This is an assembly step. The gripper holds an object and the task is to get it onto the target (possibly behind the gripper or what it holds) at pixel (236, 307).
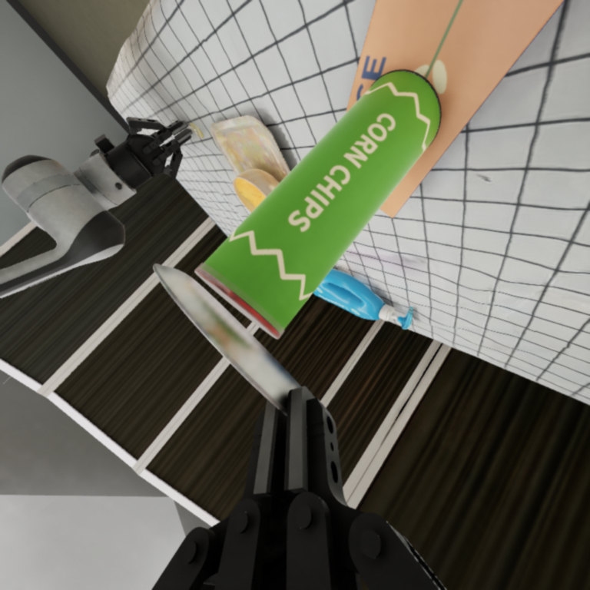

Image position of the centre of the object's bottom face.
(249, 334)
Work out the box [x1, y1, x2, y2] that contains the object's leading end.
[184, 270, 312, 399]
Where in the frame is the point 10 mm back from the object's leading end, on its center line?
(238, 345)
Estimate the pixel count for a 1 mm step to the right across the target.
1.6
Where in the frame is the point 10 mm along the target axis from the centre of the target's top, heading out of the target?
(226, 319)
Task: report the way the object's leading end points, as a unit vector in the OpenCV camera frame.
[0.69, -0.69, 0.21]
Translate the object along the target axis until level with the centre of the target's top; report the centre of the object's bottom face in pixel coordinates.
(258, 324)
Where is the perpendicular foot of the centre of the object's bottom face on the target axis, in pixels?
(228, 317)
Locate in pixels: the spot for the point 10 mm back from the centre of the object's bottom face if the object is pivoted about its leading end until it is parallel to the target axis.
(239, 346)
